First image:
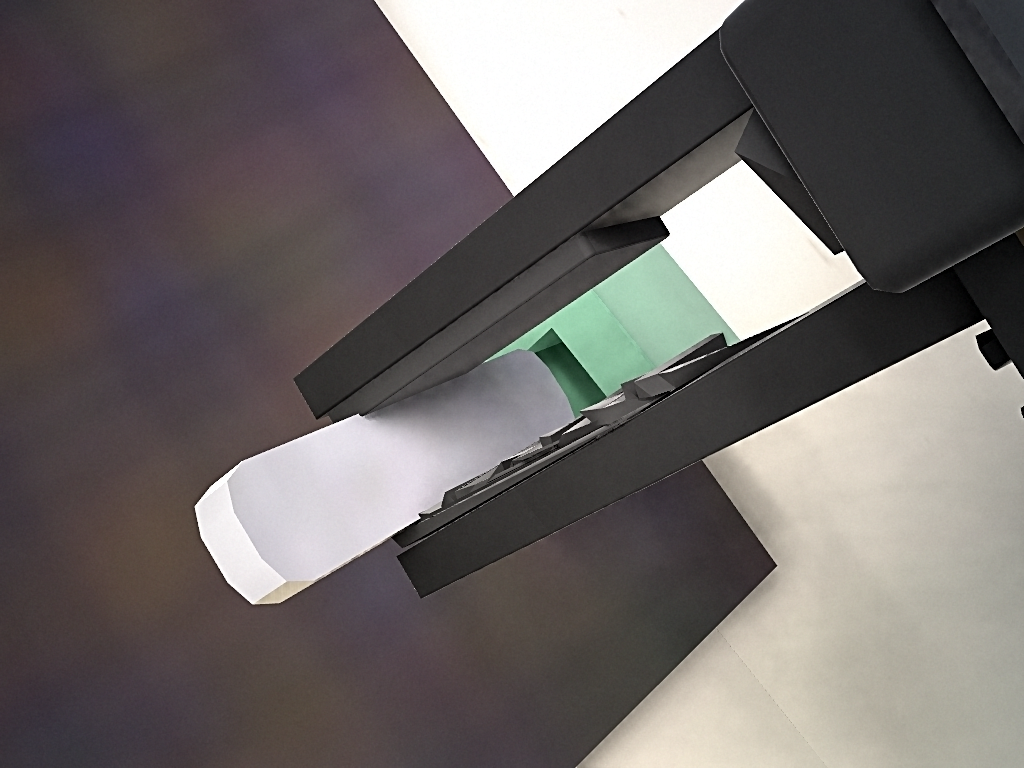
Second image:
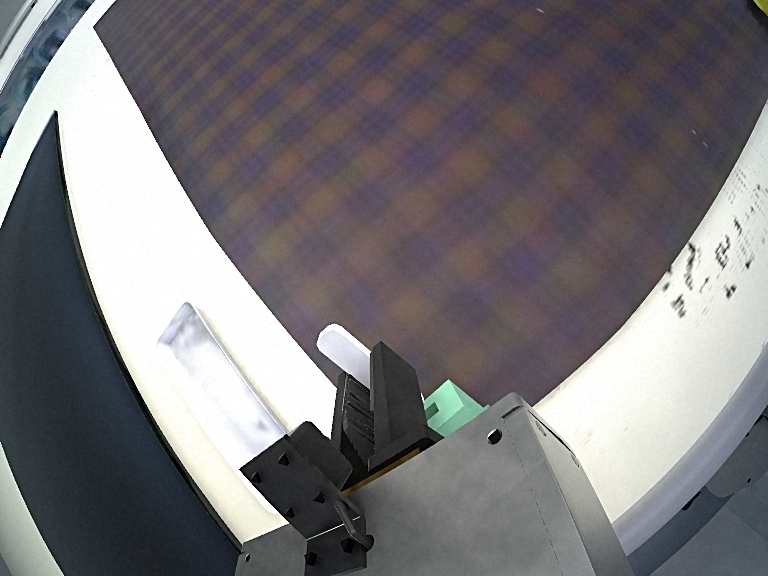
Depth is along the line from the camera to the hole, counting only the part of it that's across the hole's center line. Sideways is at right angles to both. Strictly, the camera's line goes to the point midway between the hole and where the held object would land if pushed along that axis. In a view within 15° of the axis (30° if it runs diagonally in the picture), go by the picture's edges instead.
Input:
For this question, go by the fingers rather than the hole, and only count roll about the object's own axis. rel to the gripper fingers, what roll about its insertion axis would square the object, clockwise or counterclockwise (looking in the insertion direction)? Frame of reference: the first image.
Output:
clockwise
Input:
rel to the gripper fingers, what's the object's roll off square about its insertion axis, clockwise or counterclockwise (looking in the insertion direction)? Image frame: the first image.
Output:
counterclockwise
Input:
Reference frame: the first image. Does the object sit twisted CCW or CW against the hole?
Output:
It sits twisted 7° CW.
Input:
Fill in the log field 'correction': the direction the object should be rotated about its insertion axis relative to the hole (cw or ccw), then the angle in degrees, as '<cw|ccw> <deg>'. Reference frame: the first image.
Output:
ccw 7
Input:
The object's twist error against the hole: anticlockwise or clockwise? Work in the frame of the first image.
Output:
The twist error is clockwise.
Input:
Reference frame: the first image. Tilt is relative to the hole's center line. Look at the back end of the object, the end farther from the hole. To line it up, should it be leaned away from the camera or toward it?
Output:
Toward it
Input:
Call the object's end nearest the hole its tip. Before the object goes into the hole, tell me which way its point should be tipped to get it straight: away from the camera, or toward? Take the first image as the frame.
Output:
Away
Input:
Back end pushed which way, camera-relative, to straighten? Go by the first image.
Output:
Toward the camera.
